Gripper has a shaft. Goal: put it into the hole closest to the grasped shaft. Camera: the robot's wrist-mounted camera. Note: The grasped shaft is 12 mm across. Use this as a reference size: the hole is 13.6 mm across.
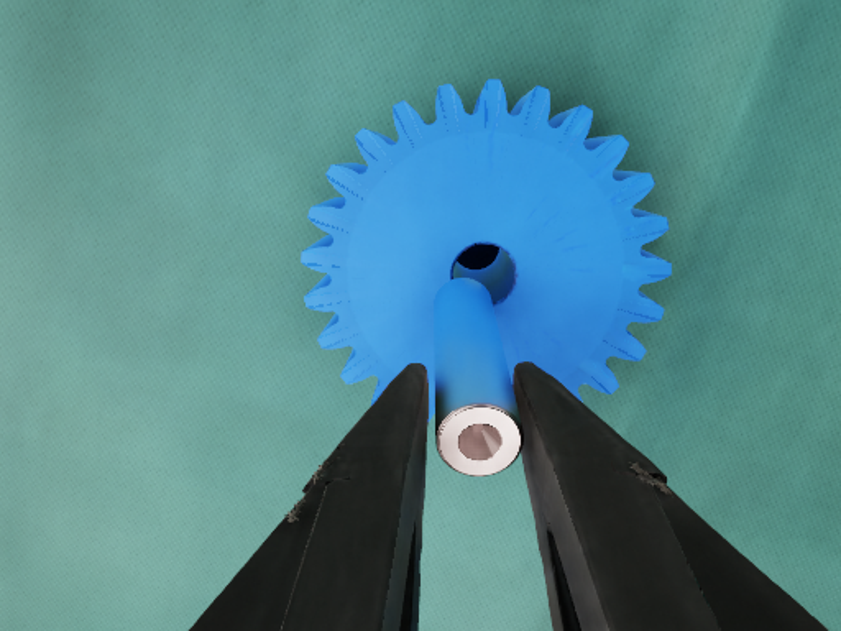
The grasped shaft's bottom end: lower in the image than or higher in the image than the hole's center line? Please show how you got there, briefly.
Leading end at (462, 304), hole at (484, 275)
Gap along the axis ≈ 9.3 mm
Pushed straight in, it lands at (461, 294)
Its miss has a component of 19.8 px down in the image
Scale that way ≈ 4.46 px/mm
Offset = 19.8 / 4.46 = 4.4 mm
Final answer: Lower
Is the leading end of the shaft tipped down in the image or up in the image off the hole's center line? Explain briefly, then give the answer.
Leading end at (462, 304)
50 mm back along its center line: (480, 442)
If it were straight, that would be at (470, 390)
The difference has a component of 53.3 px down in the image
At about 7.0 px/mm, that's 53.3 / 7.0 = 7.6 mm
Its tail end leans asin(7.6 / 50) = 9° that way, so its leading end points up in the image
Final answer: Up
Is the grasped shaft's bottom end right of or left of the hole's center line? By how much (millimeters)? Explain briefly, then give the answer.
Leading end at (462, 304), hole at (484, 275)
Gap along the axis ≈ 9.3 mm
Pushed straight in, it lands at (461, 294)
Its miss has a component of 22.0 px left
Scale that way ≈ 4.55 px/mm
Offset = 22.0 / 4.55 = 4.8 mm
Final answer: 4.8 mm left
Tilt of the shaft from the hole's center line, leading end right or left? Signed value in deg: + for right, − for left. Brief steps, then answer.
Leading end at (462, 304)
50 mm back along its center line: (480, 442)
If it were straight, that would be at (470, 390)
The difference has a component of 11.0 px right
At about 7.53 px/mm, that's 11.0 / 7.53 = 1.5 mm
Its tail end leans asin(1.5 / 50) = 2° that way, so its leading end points left
Final answer: -2
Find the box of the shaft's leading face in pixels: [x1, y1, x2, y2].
[433, 276, 491, 330]
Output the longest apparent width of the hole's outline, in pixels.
62
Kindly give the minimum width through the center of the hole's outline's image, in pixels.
60
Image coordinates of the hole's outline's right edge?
(515, 275)
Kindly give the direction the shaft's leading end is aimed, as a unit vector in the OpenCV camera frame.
[0.01, -0.39, 0.92]
